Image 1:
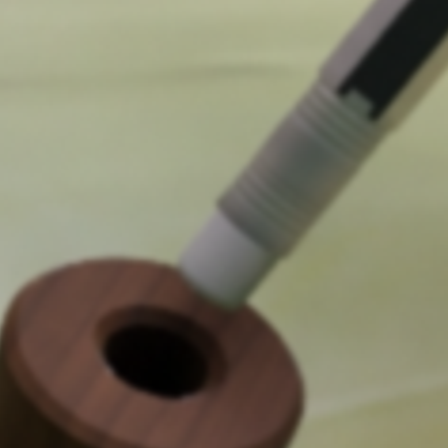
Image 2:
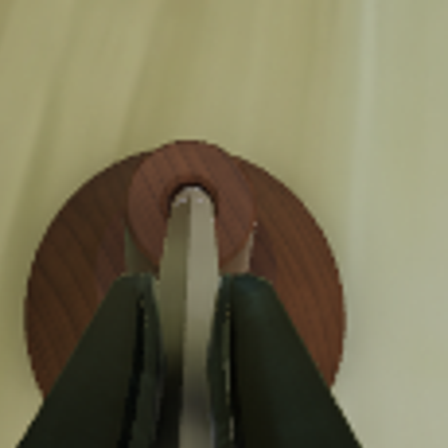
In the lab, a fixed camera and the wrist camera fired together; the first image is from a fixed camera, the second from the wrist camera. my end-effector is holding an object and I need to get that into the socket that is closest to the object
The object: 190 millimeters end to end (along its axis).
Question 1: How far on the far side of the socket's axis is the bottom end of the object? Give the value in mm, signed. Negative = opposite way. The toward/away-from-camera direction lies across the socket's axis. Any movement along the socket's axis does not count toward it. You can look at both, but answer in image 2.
-2.9

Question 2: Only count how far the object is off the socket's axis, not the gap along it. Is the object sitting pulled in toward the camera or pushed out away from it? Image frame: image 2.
Pulled in toward the camera, 2.9 mm.

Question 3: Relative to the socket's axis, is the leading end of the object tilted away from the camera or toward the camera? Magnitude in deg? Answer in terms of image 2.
Away, 28°

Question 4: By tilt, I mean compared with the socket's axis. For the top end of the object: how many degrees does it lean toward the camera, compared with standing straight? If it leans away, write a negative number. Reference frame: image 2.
+28°
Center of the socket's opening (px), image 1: [160, 350]
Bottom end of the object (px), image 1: [203, 289]
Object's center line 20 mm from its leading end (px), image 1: [355, 101]
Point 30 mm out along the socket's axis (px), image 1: [275, 53]
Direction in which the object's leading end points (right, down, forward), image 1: [-0.63, 0.76, 0.18]
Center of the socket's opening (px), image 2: [190, 202]
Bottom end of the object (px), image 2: [192, 205]
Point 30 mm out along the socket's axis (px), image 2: [193, 134]
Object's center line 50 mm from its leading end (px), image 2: [190, 250]
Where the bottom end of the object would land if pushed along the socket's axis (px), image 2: [191, 217]
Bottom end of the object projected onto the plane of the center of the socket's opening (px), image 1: [183, 339]

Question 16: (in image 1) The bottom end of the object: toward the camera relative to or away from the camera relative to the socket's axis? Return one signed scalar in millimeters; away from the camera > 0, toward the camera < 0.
2.5

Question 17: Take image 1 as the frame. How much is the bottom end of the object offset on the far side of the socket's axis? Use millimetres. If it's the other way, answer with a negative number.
2.5

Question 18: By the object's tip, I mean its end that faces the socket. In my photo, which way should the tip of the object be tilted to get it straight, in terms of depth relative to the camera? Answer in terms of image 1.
Away from the camera
